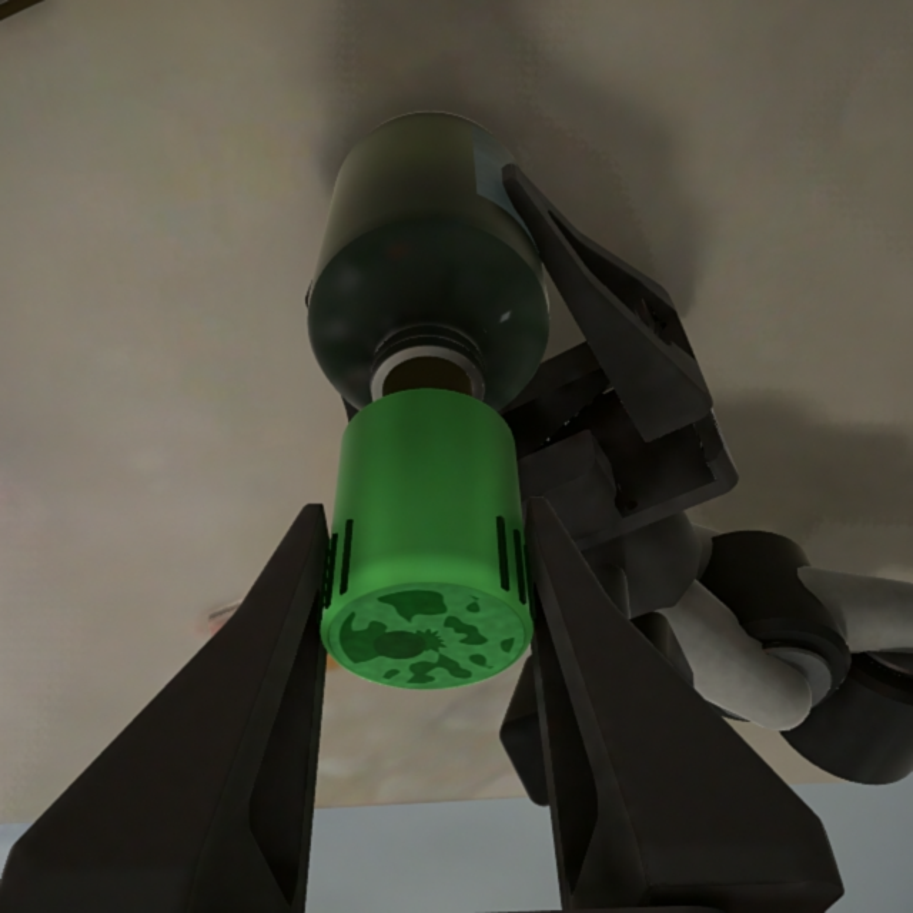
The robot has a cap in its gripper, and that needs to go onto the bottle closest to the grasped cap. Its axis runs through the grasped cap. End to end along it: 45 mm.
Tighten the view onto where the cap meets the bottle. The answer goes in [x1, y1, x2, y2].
[180, 280, 650, 750]
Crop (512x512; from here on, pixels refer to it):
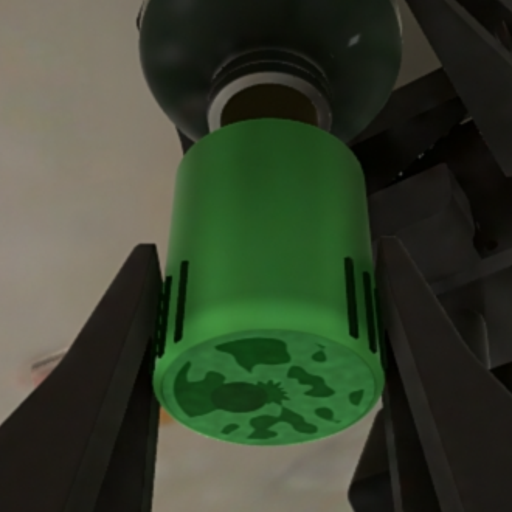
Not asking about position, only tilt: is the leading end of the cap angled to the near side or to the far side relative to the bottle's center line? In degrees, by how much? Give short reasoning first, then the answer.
Leading end at (270, 188)
30 mm back along its center line: (269, 314)
If it were straight, that would be at (268, 304)
The difference has a component of 10.6 px to the far side
At about 3.99 px/mm, that's 10.6 / 3.99 = 2.7 mm
Its back end leans asin(2.7 / 30) = 5° that way, so its leading end points to the near side
Final answer: Near side, 5°
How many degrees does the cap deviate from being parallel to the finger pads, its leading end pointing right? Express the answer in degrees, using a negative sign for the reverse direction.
0
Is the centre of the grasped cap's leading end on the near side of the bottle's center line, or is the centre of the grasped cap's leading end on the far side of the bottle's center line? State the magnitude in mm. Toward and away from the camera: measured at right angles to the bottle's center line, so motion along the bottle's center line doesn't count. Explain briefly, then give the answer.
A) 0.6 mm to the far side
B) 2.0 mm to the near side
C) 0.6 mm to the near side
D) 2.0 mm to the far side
Leading end at (270, 188), bottle at (269, 126)
Gap along the axis ≈ 17.4 mm
Pushed straight on, it lands at (270, 134)
Its miss has a component of 7.7 px to the far side
Scale that way ≈ 3.88 px/mm
Offset = 7.7 / 3.88 = 2.0 mm
Final answer: D
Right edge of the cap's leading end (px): (364, 189)
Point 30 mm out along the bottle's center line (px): (267, 225)
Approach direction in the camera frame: [-0.02, -0.65, 0.76]
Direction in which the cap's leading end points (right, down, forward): [-0.02, -0.72, 0.70]
